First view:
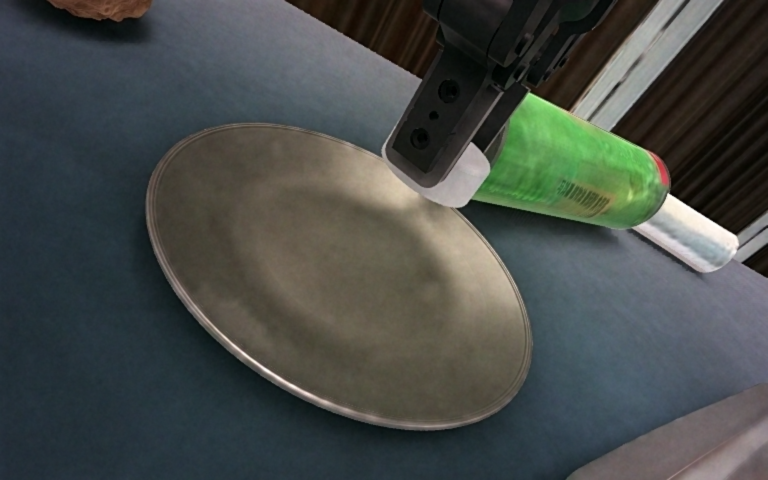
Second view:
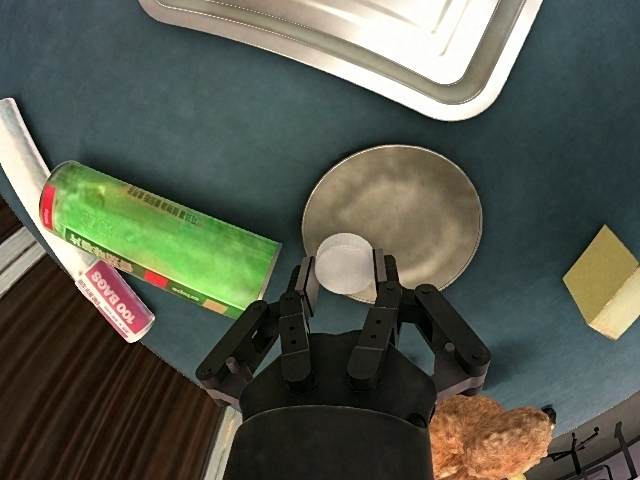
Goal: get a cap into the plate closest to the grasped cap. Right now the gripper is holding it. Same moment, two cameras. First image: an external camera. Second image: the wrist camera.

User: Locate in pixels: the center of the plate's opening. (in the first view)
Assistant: (369, 234)
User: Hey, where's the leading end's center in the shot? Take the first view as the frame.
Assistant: (425, 174)
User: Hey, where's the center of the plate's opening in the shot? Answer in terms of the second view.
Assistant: (394, 236)
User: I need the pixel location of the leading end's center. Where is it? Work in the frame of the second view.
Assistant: (345, 257)
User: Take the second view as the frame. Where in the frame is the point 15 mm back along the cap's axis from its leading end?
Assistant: (344, 270)
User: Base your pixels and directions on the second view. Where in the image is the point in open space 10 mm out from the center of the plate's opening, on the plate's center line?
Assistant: (395, 244)
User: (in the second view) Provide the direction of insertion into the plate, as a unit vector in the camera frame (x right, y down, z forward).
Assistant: [0.10, -0.52, 0.85]
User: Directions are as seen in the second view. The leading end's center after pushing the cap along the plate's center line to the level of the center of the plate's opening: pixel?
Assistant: (346, 245)
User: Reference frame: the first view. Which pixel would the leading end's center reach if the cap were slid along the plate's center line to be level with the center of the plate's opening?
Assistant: (405, 204)
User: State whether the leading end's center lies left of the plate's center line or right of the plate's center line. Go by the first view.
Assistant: right
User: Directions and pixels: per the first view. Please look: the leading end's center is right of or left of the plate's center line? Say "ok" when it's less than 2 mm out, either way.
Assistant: right
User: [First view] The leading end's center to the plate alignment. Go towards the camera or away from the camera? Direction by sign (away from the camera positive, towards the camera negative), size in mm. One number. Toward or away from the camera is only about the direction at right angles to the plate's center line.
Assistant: -35
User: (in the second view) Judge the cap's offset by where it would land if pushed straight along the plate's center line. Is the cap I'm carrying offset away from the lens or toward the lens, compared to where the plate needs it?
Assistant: It's offset away from the lens.
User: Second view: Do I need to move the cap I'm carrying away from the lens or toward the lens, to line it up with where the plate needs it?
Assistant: I need to move it toward the lens.
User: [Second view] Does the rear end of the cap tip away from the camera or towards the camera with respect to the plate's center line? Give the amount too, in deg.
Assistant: towards, 1°
